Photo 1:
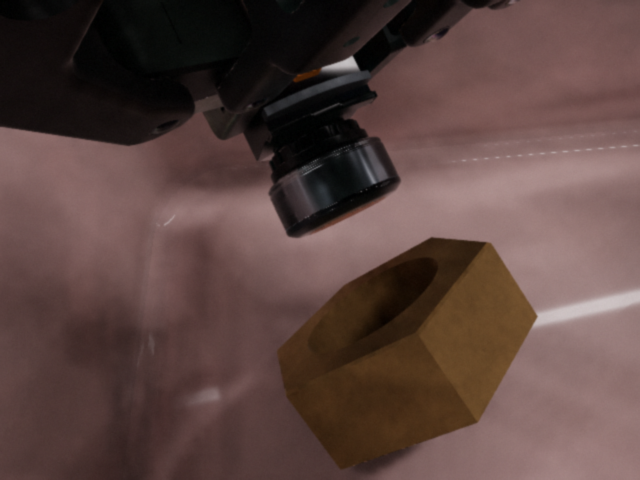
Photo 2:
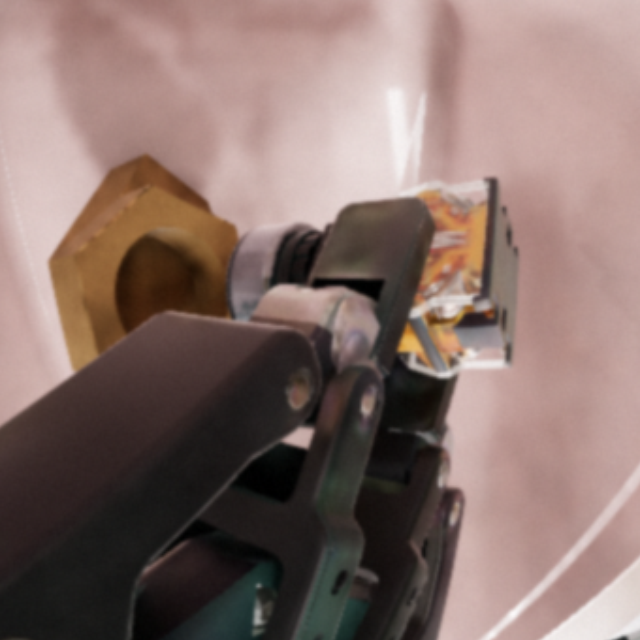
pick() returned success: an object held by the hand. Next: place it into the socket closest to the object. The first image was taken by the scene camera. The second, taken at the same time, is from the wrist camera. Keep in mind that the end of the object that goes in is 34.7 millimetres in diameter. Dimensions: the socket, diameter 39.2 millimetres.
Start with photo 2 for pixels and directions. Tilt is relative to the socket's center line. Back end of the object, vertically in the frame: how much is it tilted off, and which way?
3°, down

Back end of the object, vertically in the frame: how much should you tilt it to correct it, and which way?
3°, up

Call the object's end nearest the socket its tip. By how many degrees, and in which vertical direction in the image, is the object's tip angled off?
3° up

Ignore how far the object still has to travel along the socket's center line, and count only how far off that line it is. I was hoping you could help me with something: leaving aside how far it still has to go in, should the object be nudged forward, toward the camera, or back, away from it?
forward

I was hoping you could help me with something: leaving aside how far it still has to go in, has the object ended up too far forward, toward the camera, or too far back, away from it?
back

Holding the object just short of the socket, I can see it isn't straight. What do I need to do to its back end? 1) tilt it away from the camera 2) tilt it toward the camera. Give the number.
2
